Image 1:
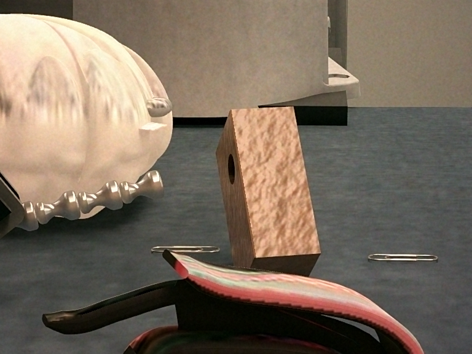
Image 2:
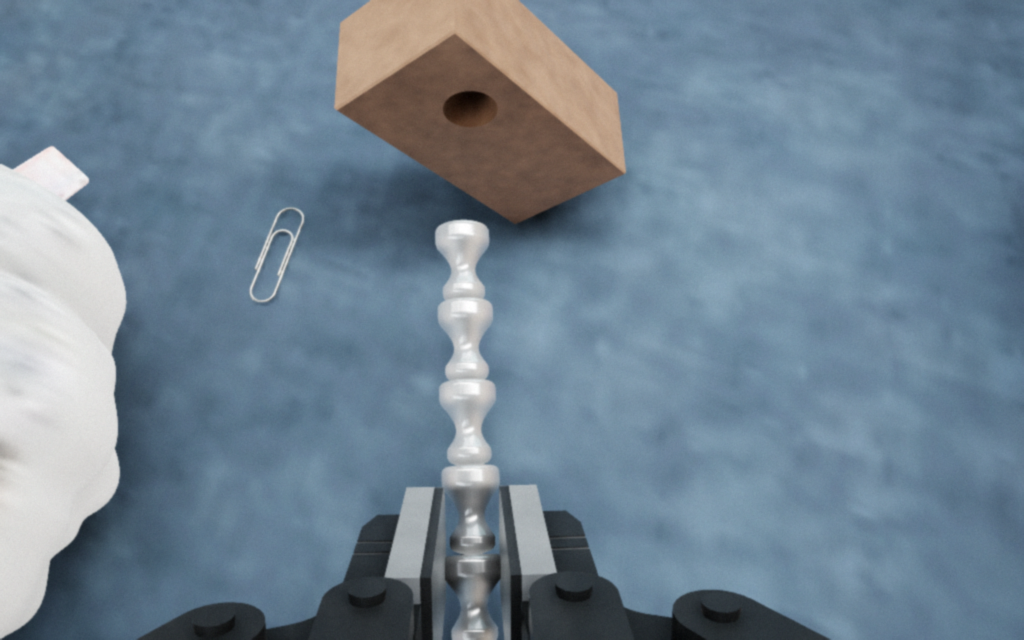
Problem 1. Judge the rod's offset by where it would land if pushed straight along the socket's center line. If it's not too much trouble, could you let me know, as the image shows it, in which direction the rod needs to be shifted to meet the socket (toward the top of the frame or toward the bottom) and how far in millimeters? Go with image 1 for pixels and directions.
Toward the top of the frame, 4 mm
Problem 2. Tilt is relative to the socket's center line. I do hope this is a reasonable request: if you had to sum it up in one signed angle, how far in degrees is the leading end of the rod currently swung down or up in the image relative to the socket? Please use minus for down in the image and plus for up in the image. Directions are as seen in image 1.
+11°
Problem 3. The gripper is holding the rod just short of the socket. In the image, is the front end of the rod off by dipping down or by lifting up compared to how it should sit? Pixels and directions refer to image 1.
up
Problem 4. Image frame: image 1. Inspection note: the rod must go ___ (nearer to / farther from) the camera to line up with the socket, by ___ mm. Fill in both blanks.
Nearer to, 3 mm
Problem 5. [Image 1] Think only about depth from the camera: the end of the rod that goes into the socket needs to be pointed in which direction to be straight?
Away from the camera
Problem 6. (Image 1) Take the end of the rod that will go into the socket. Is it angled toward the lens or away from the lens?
Toward the lens
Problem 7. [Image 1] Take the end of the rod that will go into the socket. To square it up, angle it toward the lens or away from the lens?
Away from the lens
